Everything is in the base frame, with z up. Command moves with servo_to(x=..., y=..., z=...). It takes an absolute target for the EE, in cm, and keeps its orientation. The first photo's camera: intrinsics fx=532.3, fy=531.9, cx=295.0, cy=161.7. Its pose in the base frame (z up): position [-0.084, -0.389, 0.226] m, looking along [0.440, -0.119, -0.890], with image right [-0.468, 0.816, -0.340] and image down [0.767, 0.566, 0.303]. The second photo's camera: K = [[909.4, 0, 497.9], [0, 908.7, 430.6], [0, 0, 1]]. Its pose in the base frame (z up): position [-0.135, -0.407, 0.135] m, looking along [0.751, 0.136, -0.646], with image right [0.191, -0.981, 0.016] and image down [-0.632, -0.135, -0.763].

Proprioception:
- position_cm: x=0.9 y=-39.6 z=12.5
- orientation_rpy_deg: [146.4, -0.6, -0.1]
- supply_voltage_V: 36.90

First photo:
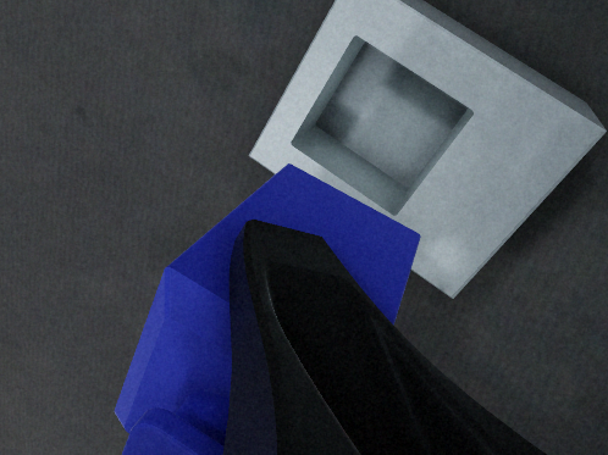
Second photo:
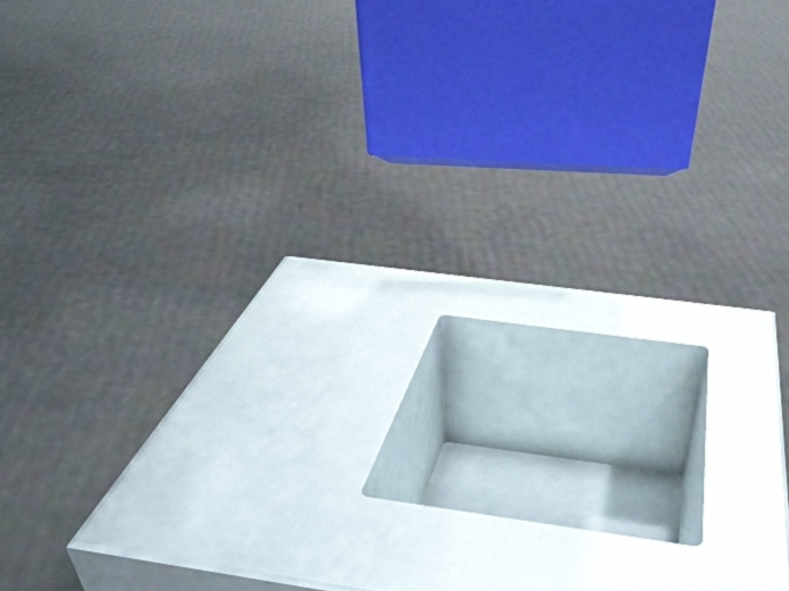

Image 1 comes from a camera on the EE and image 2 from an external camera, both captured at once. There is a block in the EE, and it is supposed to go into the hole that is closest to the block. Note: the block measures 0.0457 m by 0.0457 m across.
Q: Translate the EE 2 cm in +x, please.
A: servo_to(x=2.9, y=-39.6, z=12.5)

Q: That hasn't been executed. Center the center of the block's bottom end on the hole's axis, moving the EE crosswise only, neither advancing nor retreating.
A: servo_to(x=-2.3, y=-40.6, z=12.5)
